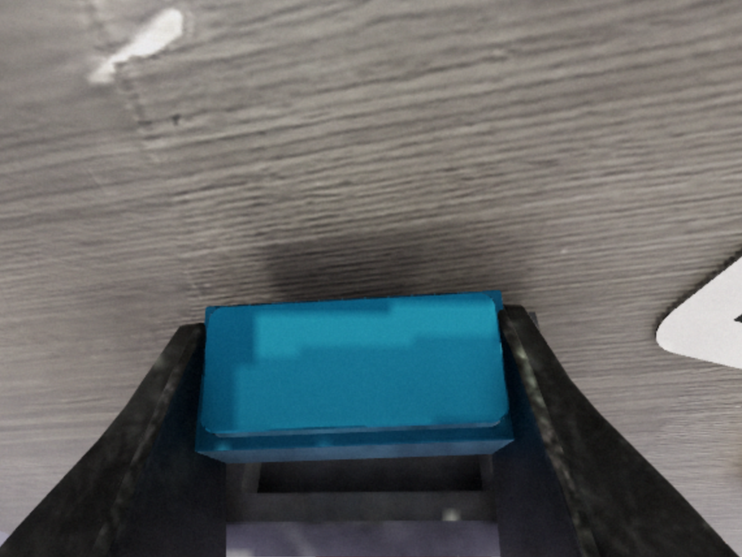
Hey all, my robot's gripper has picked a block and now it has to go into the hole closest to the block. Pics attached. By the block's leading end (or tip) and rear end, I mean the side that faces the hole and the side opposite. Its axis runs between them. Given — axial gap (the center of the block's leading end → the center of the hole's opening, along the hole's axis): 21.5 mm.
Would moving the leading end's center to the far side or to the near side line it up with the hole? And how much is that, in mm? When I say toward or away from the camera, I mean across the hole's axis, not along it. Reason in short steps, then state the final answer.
Leading end at x=358, y=392, hole at x=364, y=433
Gap along the axis ≈ 21.5 mm
Pushed straight in, it lands at x=364, y=434
Its miss has a component of 0.5 px to the near side
Scale that way ≈ 3.19 px/mm
Offset = 0.5 / 3.19 = 0.2 mm
=> Far side, 0.2 mm

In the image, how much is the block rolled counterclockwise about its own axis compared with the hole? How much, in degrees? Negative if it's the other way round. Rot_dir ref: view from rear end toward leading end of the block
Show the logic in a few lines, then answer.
Across its leading end, its midline runs from x=229, y=398 to x=491, y=386
Matched to the hole, that would run from x=229, y=395 to x=491, y=390
So it's rolled about 2° counterclockwise
=> 2

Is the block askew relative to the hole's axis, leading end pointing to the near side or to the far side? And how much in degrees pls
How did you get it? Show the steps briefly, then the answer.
Leading end at x=358, y=392
20 mm back along its center line: x=352, y=366
If it were straight, that would be at x=350, y=341
The difference has a component of 22.8 px to the near side
At about 3.85 px/mm, that's 22.8 / 3.85 = 5.9 mm
Its rear end leans asin(5.9 / 20) = 17° that way, so its leading end points to the far side
=> Far side, 17°

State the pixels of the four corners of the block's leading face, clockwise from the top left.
x=232, y=338, x=483, y=325, x=499, y=453, x=225, y=463

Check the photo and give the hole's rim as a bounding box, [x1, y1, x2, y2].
[240, 380, 493, 493]

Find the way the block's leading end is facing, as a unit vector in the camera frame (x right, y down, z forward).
[0.07, 0.31, 0.95]

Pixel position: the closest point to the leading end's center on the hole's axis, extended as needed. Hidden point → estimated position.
x=358, y=392

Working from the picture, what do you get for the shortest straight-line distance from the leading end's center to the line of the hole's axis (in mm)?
0.2 mm
